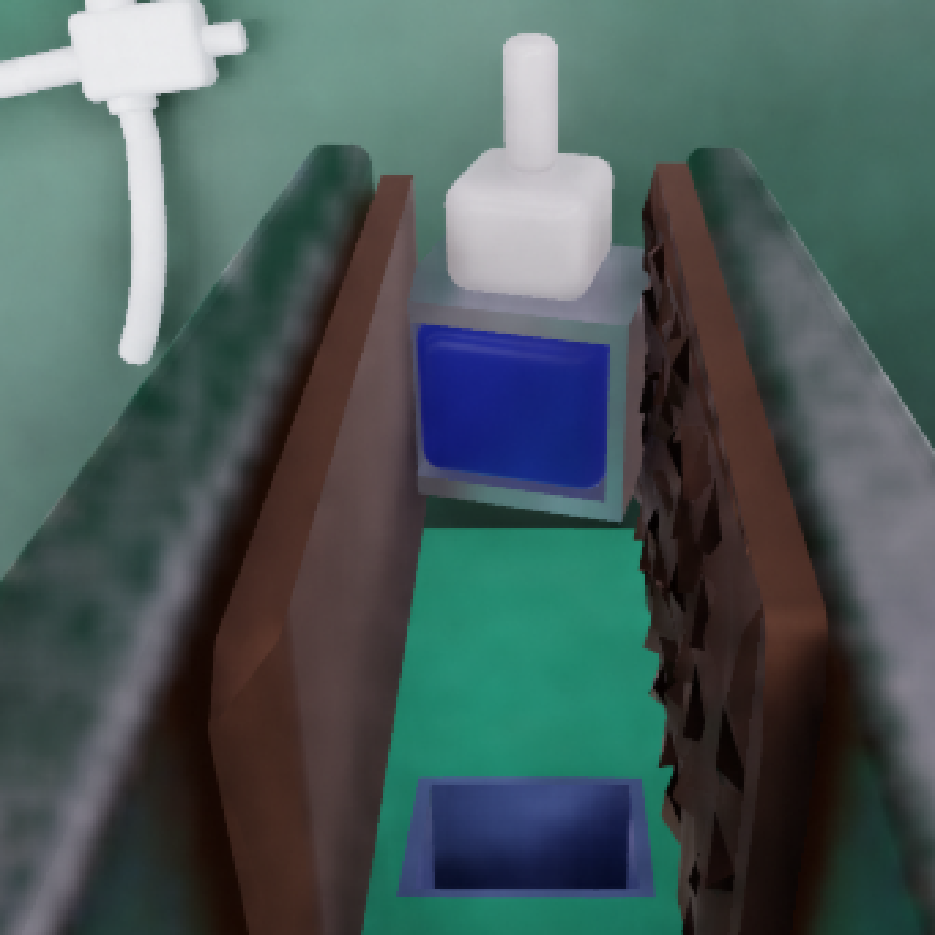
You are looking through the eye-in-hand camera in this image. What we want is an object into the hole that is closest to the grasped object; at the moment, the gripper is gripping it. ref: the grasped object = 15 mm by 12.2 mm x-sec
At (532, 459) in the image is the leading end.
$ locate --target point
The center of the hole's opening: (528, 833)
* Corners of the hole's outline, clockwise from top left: (431, 783), (629, 784), (639, 889), (413, 889)
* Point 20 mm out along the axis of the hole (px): (528, 585)
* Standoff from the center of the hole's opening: 28.7 mm
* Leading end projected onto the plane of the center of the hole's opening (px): (533, 818)

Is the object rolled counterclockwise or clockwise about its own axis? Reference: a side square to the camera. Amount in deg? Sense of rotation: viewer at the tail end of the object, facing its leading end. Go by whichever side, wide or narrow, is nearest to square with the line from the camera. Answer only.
15° clockwise

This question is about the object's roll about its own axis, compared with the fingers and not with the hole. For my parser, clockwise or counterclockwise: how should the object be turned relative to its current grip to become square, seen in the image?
counterclockwise

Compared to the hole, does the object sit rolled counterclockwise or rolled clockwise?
Clockwise

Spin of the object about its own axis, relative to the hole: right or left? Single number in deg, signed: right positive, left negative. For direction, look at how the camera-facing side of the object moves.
-14

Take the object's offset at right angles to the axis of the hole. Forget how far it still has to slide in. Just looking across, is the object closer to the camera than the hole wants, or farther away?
farther away

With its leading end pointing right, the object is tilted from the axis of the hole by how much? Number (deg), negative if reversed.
0

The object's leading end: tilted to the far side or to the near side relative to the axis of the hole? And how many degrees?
13° to the far side

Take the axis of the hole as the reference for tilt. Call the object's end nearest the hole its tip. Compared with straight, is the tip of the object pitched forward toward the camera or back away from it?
The tip is pitched back away from the camera.
